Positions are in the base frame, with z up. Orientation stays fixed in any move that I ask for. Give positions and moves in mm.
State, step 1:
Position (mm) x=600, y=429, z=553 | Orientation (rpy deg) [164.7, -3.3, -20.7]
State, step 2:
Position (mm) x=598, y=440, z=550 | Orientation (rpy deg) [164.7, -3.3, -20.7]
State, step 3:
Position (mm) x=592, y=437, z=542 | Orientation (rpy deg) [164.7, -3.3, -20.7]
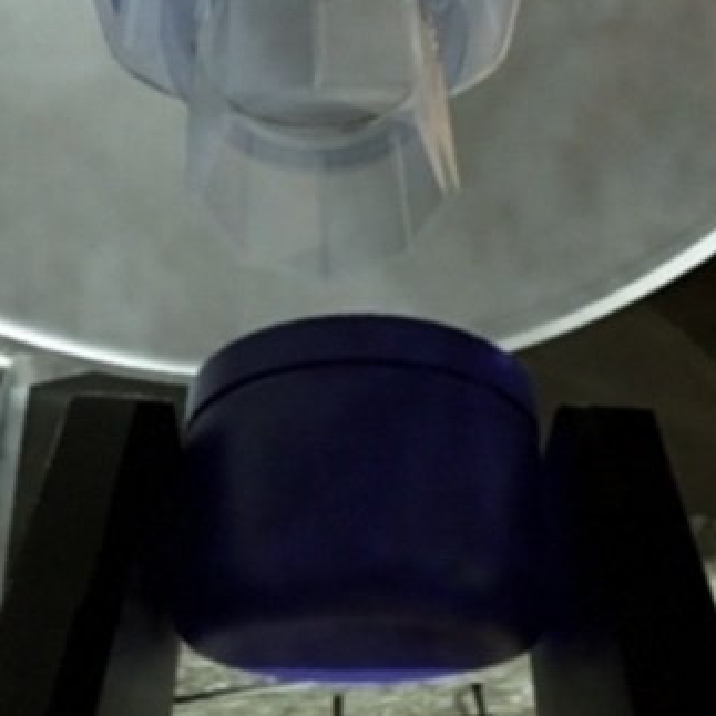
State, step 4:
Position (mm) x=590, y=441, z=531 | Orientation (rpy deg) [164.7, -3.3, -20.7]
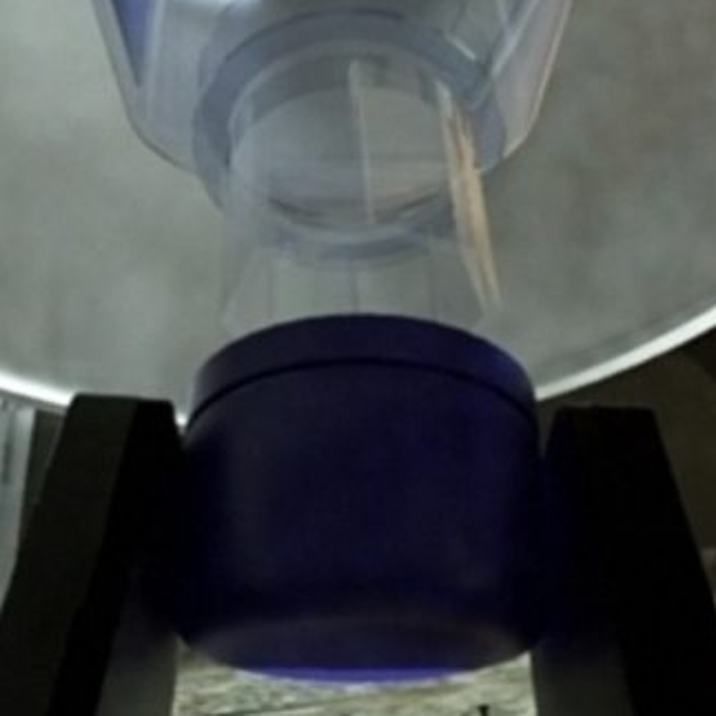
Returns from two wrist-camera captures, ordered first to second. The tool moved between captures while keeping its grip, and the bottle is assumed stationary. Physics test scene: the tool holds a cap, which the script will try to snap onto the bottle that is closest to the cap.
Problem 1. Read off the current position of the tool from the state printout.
x=590, y=441, z=531
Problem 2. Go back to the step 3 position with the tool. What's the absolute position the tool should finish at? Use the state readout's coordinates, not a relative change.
x=592, y=437, z=542
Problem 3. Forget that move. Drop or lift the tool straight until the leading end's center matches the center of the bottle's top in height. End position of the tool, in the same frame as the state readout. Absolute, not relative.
x=590, y=441, z=522
